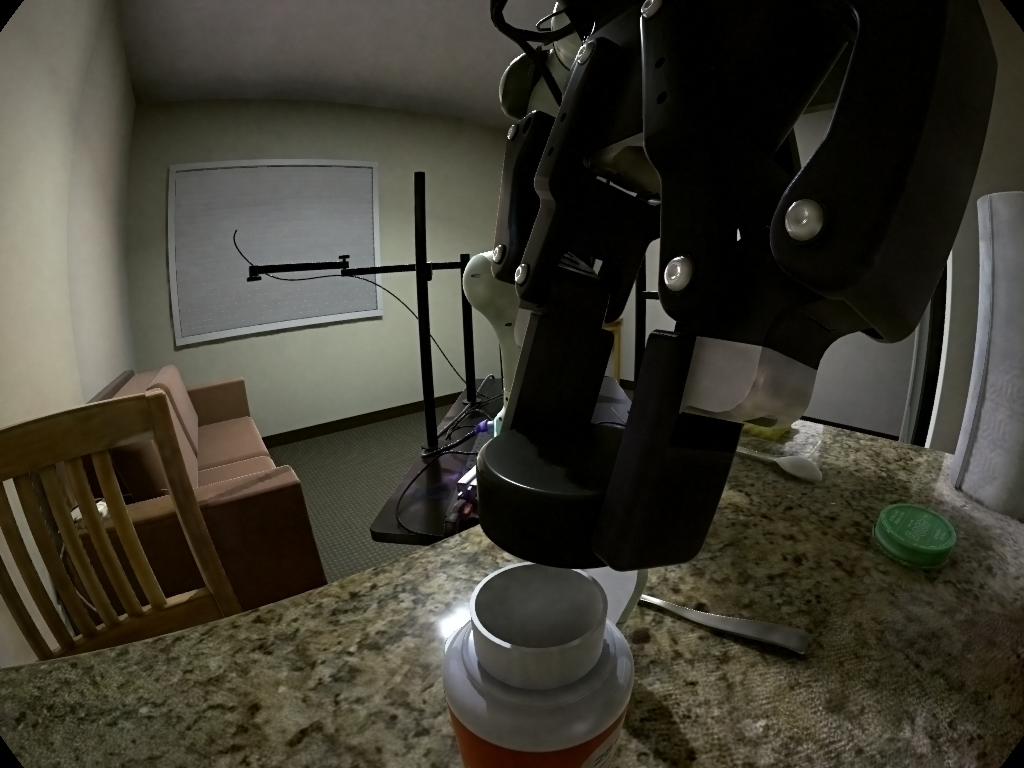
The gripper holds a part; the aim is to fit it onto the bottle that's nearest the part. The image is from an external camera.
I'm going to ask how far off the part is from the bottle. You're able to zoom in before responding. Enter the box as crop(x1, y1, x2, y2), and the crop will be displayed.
crop(390, 310, 780, 700)
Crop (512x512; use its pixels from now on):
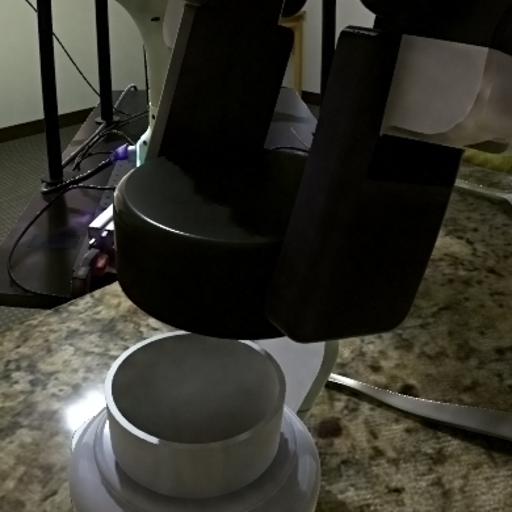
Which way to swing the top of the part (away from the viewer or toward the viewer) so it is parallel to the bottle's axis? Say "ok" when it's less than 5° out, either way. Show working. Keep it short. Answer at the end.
Leading end at x=240, y=266
10 mm back along its center line: x=243, y=211
If it were straight, that would be at x=241, y=211
The difference has a component of 0.3 px away from the viewer
At about 2.8 px/mm, that's 0.3 / 2.8 = 0.1 mm
Its top leans asin(0.1 / 10) = 1° that way, so its leading end points toward the viewer
Answer: ok
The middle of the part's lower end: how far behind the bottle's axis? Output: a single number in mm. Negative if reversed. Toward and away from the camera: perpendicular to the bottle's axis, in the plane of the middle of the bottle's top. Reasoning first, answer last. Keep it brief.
Leading end at x=240, y=266, bottle at x=194, y=383
Gap along the axis ≈ 21.8 mm
Pushed straight on, it lands at x=235, y=367
Its miss has a component of 16.3 px away from the viewer
Scale that way ≈ 3.66 px/mm
Offset = 16.3 / 3.66 = 4.5 mm
Answer: 4.5
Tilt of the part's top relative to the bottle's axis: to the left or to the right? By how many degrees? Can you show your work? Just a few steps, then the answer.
Leading end at x=240, y=266
10 mm back along its center line: x=243, y=211
If it were straight, that would be at x=241, y=211
The difference has a component of 1.6 px to the right
At about 6.45 px/mm, that's 1.6 / 6.45 = 0.2 mm
Its top leans asin(0.2 / 10) = 1° that way, so its leading end points to the left
Answer: right, 1°
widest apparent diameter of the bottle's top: 180 px
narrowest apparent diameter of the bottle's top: 119 px
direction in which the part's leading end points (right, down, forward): [0.01, 0.97, 0.23]
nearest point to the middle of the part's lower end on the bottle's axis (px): x=194, y=281
